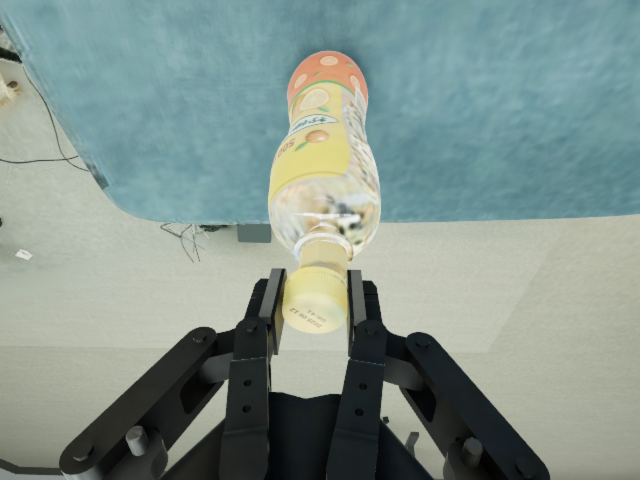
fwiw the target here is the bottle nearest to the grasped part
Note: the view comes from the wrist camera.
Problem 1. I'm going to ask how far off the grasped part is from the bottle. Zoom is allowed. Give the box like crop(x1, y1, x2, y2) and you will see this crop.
crop(240, 230, 360, 350)
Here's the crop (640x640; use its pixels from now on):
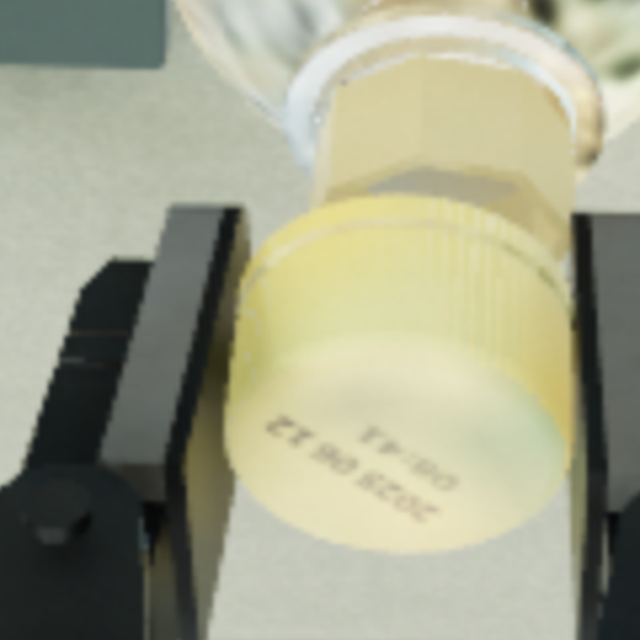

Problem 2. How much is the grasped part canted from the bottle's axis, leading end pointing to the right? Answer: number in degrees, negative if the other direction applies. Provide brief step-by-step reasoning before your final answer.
Leading end at (406, 309)
10 mm back along its center line: (401, 396)
If it were straight, that would be at (402, 401)
The difference has a component of 1.3 px to the left
At about 11.36 px/mm, that's 1.3 / 11.36 = 0.1 mm
Its rear end leans asin(0.1 / 10) = 1° that way, so its leading end points to the right
Final answer: 1

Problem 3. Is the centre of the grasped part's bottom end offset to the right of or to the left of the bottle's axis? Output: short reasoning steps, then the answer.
Leading end at (406, 309), bottle at (440, 243)
Gap along the axis ≈ 7.6 mm
Pushed straight on, it lands at (409, 244)
Its miss has a component of 31.0 px to the left
Scale that way ≈ 10.62 px/mm
Offset = 31.0 / 10.62 = 2.9 mm
Final answer: Left

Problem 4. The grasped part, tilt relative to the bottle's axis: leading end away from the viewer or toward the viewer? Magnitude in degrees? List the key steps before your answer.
If it were straight, the grasped part would be seen about 54° from end-on
It's seen about 49° from end-on
Its rear end leans 54 - 49 = 5° toward the viewer, so its leading end points away from the viewer
Final answer: Away, 5°
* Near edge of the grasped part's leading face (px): (410, 192)
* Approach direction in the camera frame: [0.03, -0.72, 0.69]
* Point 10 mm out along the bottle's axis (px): (437, 330)
